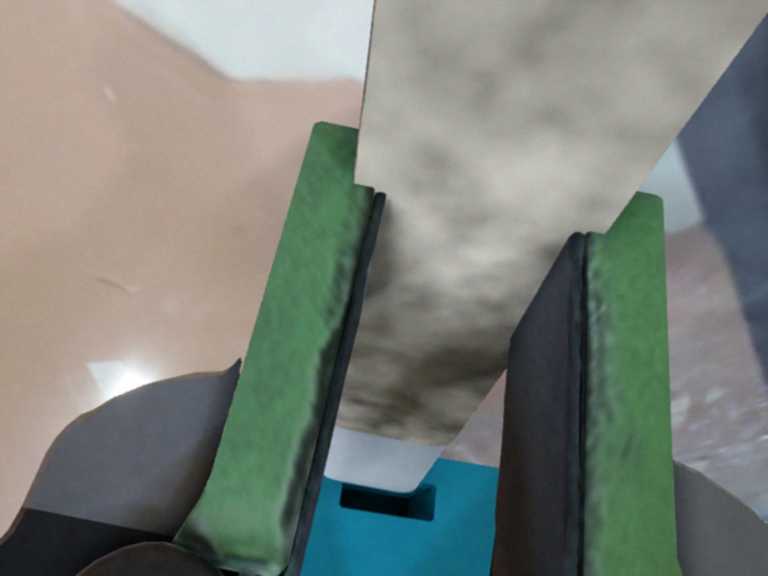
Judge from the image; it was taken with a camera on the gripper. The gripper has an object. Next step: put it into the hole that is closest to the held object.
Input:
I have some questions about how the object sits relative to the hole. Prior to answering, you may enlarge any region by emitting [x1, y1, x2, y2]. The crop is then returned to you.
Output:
[220, 286, 510, 576]
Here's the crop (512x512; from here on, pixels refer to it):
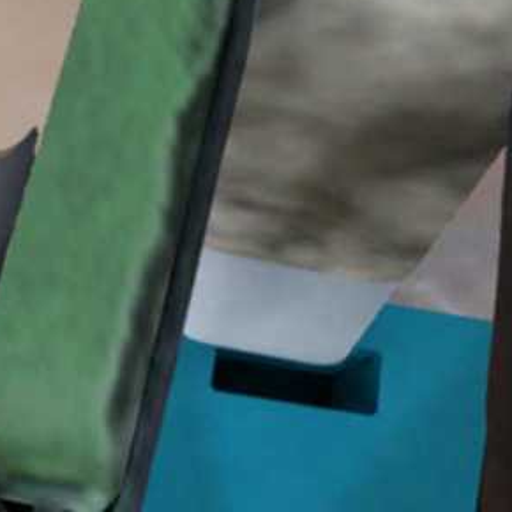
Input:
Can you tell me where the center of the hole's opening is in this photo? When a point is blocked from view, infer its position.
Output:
(298,370)
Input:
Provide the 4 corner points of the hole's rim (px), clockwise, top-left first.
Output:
(220,324), (382,351), (376,417), (209,390)
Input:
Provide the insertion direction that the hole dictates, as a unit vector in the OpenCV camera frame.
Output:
[-0.17, 0.42, 0.89]
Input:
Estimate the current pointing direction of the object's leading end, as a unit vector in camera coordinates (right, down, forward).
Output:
[-0.12, 0.51, 0.85]
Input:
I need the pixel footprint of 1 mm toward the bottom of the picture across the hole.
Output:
7.4
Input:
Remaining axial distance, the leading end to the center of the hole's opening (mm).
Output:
Hard to tell when looking along the axis: about 0 to 10 mm. A side view would settle it.
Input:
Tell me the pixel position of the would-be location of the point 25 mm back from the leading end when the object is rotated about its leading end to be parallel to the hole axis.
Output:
(293,294)
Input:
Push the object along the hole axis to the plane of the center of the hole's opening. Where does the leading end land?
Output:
(258,329)
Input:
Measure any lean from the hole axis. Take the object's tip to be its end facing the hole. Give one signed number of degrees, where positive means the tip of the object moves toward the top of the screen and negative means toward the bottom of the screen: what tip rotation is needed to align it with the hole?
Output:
6
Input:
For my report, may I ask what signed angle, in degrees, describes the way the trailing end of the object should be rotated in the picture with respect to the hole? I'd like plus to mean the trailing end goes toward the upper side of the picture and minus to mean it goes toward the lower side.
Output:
-6°
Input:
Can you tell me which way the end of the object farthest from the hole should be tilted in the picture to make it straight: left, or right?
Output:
Right
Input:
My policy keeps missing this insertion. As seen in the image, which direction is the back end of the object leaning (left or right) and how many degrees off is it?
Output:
Left, 3 degrees
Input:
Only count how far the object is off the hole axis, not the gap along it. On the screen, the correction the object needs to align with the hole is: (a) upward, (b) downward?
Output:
(b) downward
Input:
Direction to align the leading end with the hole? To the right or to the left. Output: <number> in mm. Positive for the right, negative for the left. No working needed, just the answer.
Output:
+5.7
